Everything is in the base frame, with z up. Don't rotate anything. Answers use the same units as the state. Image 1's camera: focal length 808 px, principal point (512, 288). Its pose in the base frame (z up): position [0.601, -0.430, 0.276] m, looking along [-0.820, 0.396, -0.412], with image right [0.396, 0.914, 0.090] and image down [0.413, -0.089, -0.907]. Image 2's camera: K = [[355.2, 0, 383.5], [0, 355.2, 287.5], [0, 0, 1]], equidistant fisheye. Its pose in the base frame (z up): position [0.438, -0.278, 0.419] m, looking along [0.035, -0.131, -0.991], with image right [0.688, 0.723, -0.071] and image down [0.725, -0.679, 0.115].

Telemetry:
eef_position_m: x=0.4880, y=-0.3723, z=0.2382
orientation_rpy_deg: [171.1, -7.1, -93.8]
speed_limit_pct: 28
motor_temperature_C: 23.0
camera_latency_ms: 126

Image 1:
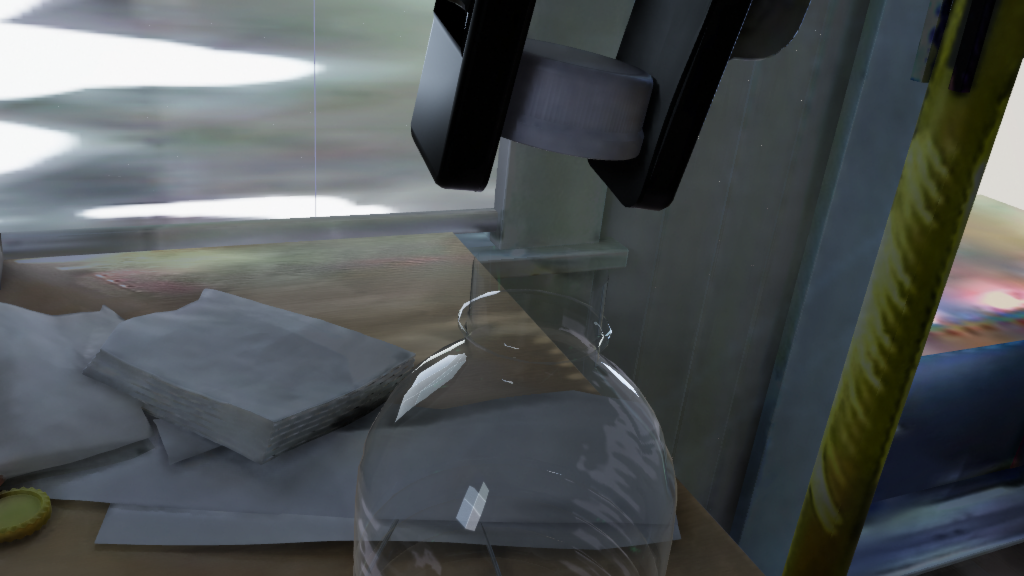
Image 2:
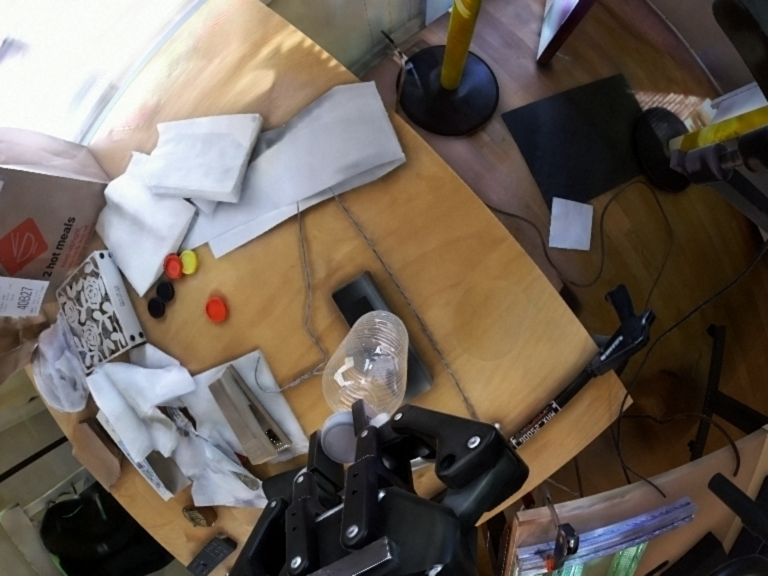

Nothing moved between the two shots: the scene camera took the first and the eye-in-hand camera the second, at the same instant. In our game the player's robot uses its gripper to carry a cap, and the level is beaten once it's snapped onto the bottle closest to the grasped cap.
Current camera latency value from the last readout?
126 ms

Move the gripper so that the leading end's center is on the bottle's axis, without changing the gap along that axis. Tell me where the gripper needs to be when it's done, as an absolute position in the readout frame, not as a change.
x=0.4866, y=-0.3707, z=0.2382

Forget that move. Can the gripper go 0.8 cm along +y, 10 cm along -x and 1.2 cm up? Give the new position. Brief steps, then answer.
Now at x=0.4880, y=-0.3723, z=0.2382
Move by x=-0.1000, y=0.0080, z=0.0120
x: 0.4880 - 0.1000 = 0.3880
y: -0.3723 + 0.0080 = -0.3643
z: 0.2382 + 0.0120 = 0.2502
So: x=0.3880, y=-0.3643, z=0.2502
